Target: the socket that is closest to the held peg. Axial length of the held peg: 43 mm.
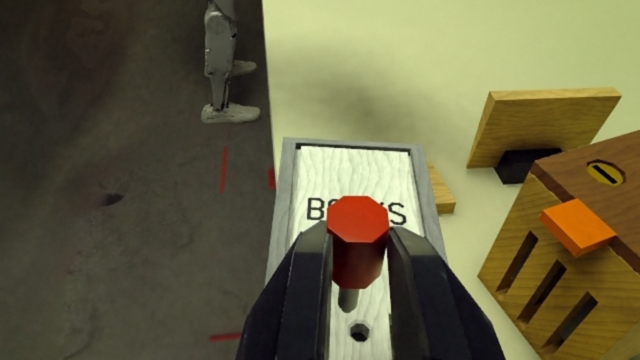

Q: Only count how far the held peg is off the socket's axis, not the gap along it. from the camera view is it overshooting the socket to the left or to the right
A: to the left
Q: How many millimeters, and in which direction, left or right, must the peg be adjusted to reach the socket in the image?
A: 5.8 mm, right
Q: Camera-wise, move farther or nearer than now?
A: Farther
